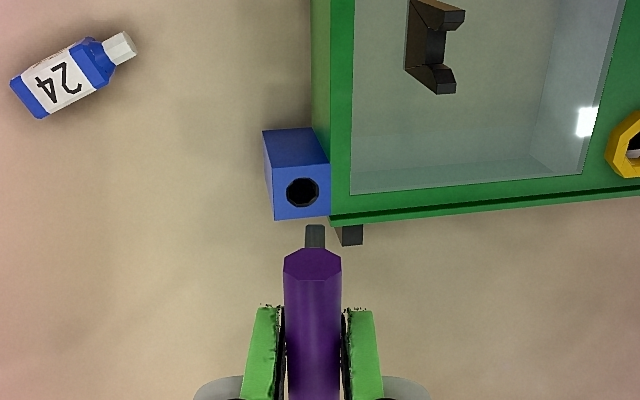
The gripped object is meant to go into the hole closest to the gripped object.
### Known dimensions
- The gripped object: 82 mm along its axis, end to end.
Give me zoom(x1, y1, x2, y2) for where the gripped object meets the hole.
zoom(230, 130, 380, 280)
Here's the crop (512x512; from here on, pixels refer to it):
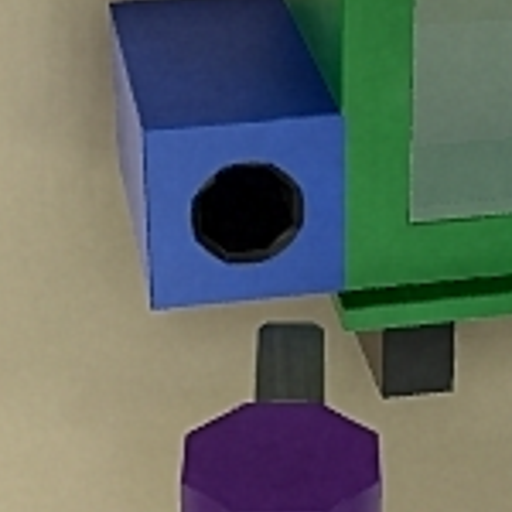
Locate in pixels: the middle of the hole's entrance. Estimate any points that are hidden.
(247, 213)
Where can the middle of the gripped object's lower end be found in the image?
(290, 343)
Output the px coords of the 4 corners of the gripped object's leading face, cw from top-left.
(261, 318), (319, 318), (319, 367), (262, 368)
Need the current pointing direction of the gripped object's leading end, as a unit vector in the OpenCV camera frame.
[0.00, -0.46, 0.89]
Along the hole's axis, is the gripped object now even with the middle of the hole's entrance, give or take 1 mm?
No
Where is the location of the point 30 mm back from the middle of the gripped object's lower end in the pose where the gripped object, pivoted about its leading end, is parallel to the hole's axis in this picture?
(340, 488)
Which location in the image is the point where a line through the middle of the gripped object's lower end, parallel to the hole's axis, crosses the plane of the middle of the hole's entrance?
(246, 214)
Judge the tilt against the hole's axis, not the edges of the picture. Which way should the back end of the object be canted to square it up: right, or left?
It should be canted right.
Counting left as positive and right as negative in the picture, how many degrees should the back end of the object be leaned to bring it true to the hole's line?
-10°
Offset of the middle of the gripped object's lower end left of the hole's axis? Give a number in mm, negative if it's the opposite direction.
0.3
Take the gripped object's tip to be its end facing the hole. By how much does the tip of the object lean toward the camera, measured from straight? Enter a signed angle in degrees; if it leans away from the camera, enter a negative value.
-4°
